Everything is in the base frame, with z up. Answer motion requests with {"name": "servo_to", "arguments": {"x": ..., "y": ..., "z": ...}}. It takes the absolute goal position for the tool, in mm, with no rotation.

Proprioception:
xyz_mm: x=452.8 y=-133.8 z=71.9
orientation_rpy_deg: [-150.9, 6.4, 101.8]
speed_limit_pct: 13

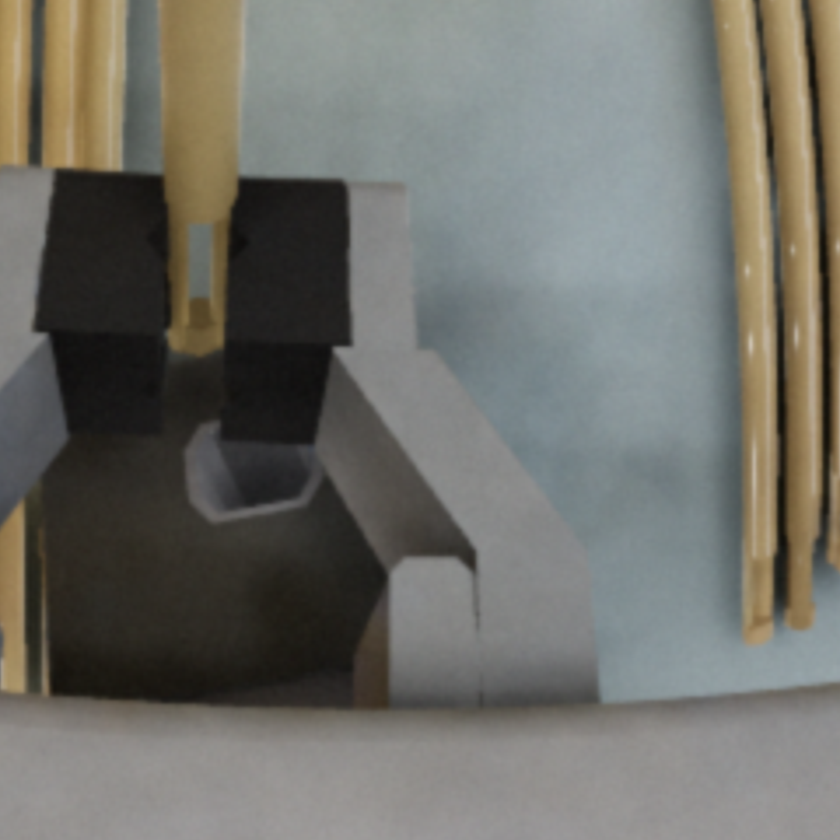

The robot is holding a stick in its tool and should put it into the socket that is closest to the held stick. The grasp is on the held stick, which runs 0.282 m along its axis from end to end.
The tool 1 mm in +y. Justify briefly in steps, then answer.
Now at x=452.8 y=-133.8 z=71.9
Move by x=0.0 y=1.0 z=0.0
x: 452.8 + 0.0 = 452.8
y: -133.8 + 1.0 = -132.8
z: 71.9 + 0.0 = 71.9
So: {"name": "servo_to", "arguments": {"x": 452.8, "y": -132.8, "z": 71.9}}

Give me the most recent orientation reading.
[-150.9, 6.4, 101.8]
